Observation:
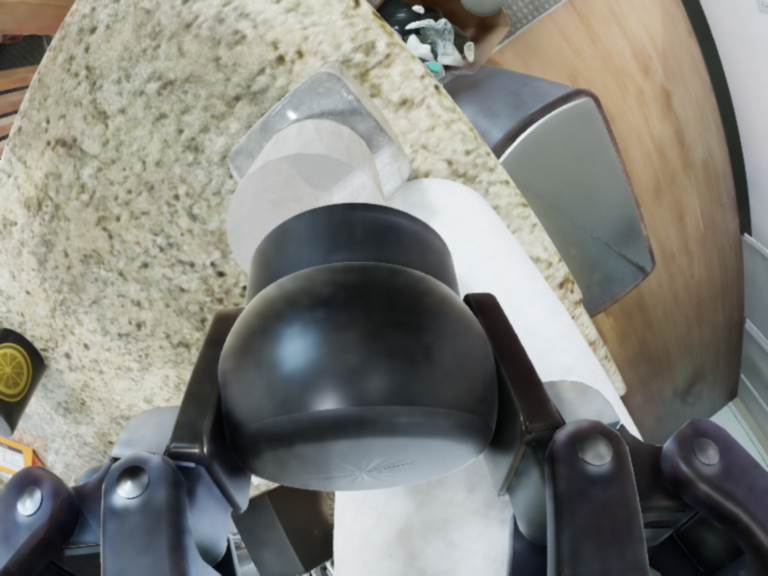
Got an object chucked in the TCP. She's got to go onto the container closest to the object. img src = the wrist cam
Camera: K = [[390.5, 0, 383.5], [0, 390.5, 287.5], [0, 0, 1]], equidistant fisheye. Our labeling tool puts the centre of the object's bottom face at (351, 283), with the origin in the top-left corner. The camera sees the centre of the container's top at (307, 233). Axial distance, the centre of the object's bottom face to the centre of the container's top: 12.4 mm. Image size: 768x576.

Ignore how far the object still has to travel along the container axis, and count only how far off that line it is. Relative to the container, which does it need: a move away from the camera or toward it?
toward
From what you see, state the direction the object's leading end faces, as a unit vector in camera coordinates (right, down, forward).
[-0.09, -0.76, 0.64]
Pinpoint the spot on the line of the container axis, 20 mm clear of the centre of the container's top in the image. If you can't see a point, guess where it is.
(300, 278)
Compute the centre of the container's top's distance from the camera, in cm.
9.8 cm
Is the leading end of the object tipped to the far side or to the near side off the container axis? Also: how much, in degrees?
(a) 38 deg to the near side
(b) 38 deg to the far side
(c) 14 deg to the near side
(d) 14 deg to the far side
c
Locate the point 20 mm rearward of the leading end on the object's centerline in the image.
(355, 358)
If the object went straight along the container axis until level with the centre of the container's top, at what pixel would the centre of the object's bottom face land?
(350, 256)
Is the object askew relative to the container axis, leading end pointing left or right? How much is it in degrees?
Left, 1 deg
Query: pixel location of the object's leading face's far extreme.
(345, 339)
